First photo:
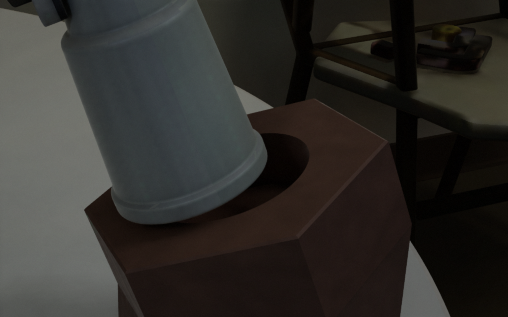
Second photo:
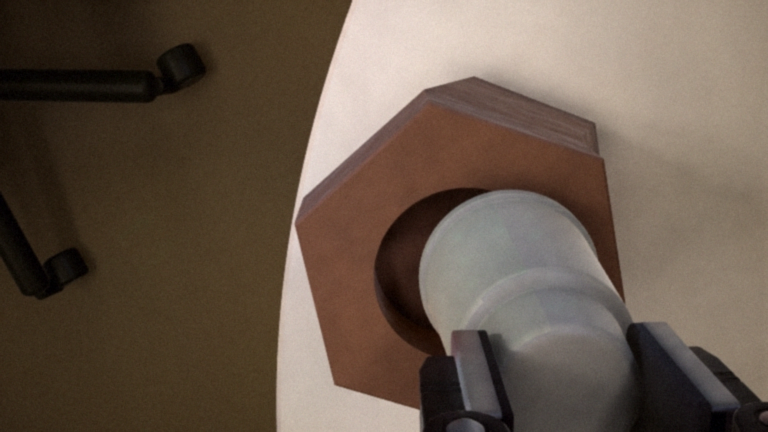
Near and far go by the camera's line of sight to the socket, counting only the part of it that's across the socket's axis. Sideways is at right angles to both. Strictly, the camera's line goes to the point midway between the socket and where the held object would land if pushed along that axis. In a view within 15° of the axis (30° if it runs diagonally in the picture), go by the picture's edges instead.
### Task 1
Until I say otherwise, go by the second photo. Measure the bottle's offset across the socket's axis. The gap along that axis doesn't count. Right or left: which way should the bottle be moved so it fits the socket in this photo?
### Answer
left
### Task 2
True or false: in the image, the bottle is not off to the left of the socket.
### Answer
True
